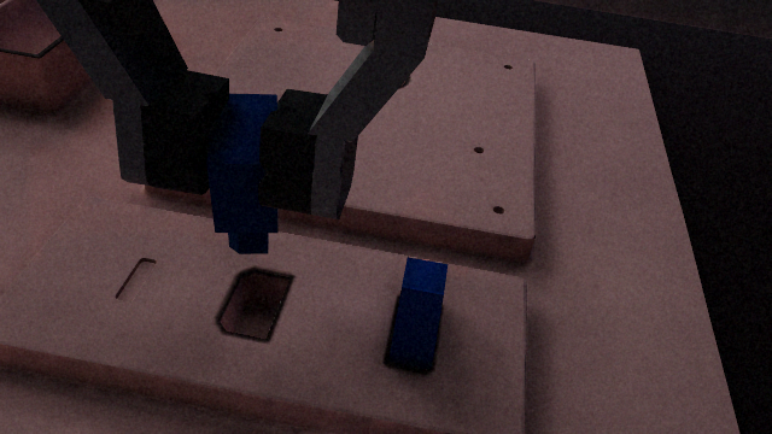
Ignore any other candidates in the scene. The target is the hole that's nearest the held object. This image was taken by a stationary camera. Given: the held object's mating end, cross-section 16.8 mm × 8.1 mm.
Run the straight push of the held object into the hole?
No. Swing the held object's top 5.3 degrees away from the viewer, pivoting on its lower end. Turn it 15.6 degrees clockwise, as seen from its top. Then push it straight in.
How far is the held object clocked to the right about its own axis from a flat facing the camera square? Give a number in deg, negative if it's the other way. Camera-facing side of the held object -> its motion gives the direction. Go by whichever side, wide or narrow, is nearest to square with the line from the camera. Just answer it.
-4.1
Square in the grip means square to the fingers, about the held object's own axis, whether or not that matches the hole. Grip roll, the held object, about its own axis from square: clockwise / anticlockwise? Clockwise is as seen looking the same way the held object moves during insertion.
Anticlockwise
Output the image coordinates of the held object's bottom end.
[249, 224]
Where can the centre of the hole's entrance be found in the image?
[254, 301]
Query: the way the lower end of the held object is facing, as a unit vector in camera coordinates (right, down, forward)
[-0.10, 0.71, 0.70]
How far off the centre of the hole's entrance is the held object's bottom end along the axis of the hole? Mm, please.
23 mm
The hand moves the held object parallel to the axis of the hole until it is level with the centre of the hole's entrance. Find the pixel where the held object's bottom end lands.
[252, 301]
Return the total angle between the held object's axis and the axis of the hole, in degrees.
5.4
